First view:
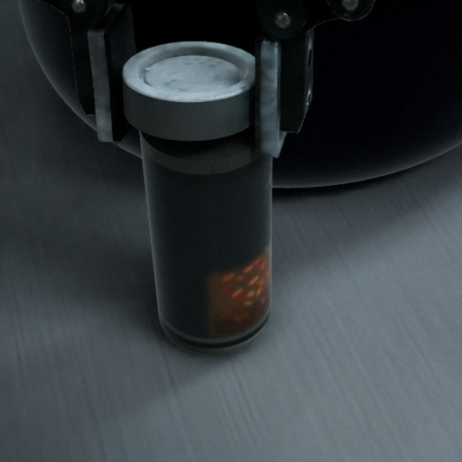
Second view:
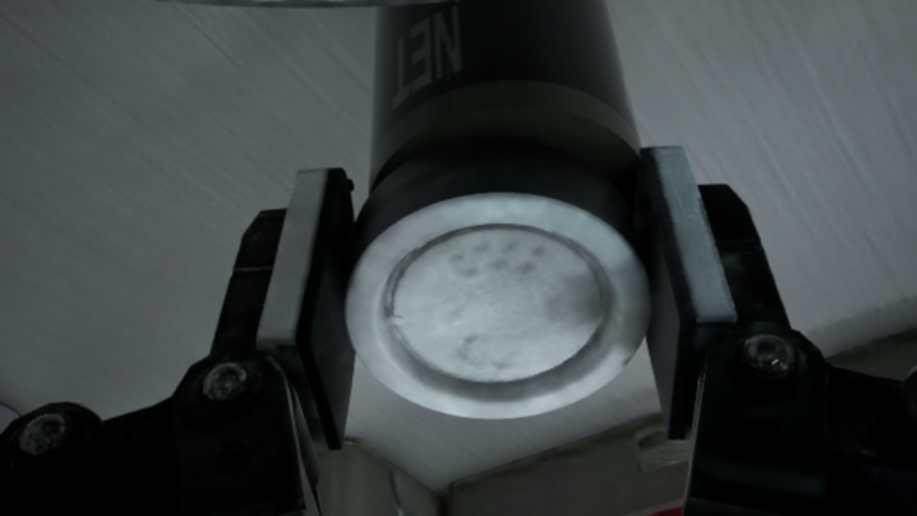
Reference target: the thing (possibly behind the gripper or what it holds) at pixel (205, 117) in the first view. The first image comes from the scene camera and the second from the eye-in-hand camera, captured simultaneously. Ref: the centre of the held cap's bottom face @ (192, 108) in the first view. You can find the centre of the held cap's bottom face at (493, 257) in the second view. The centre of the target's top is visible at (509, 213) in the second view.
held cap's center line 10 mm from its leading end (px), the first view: (191, 77)
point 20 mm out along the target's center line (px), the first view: (201, 62)
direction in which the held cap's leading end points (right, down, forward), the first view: [0.00, 0.84, 0.55]
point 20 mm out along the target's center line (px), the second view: (519, 327)
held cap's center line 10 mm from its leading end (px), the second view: (495, 305)
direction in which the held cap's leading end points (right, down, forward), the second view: [-0.01, -0.65, 0.76]
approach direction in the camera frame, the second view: [-0.03, -0.77, 0.64]
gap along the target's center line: 5.4 mm
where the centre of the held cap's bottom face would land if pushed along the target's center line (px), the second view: (491, 229)
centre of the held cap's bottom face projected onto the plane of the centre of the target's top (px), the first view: (193, 123)
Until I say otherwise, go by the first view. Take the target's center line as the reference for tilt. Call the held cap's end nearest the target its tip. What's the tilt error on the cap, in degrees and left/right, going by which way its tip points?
3° left
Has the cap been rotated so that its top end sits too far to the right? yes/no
yes
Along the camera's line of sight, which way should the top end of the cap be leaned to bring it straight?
Toward the camera
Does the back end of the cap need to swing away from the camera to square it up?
No
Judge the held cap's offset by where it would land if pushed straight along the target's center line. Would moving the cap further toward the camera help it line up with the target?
No
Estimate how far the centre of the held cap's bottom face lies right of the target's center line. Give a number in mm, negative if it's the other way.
-3.6
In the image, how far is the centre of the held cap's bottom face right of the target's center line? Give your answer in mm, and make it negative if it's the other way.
-3.6
